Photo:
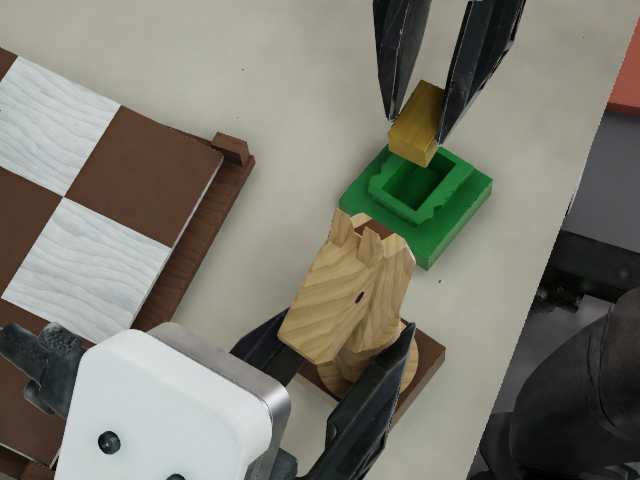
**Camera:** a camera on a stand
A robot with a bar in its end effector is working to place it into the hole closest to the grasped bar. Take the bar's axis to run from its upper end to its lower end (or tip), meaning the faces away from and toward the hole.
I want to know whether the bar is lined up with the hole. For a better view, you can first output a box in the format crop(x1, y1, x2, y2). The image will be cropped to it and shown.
crop(320, 90, 500, 270)
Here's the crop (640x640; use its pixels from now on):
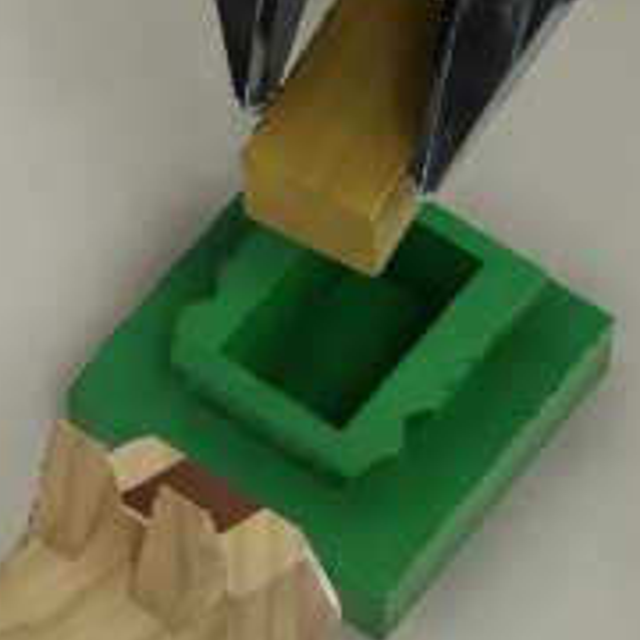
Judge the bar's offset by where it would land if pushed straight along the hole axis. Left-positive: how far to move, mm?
2 mm
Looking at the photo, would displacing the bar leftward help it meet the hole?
Yes
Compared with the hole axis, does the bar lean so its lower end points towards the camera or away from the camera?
away
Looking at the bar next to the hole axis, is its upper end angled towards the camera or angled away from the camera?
towards
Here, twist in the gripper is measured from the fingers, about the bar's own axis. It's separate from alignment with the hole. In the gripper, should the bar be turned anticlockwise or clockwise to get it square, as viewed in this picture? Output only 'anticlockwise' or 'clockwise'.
anticlockwise
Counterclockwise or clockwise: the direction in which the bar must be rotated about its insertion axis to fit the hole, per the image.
clockwise
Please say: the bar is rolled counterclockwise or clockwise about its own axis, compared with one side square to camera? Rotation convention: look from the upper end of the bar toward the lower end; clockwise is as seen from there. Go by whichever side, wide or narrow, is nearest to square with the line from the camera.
clockwise
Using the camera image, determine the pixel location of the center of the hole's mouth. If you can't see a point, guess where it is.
(351, 306)
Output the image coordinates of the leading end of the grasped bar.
(369, 150)
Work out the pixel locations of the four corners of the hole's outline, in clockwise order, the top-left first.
(360, 184), (487, 262), (341, 433), (214, 351)
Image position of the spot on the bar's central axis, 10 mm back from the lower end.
(367, 106)
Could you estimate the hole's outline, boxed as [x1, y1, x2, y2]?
[214, 184, 487, 433]
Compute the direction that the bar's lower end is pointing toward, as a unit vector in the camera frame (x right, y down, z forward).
[0.12, 0.35, 0.93]
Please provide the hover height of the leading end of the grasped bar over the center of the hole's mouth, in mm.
32 mm
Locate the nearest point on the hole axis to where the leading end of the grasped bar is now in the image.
(354, 146)
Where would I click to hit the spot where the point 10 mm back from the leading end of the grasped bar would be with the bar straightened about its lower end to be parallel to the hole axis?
(371, 96)
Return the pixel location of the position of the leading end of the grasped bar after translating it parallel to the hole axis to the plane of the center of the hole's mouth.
(365, 310)
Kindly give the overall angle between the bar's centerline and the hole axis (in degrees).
8 degrees
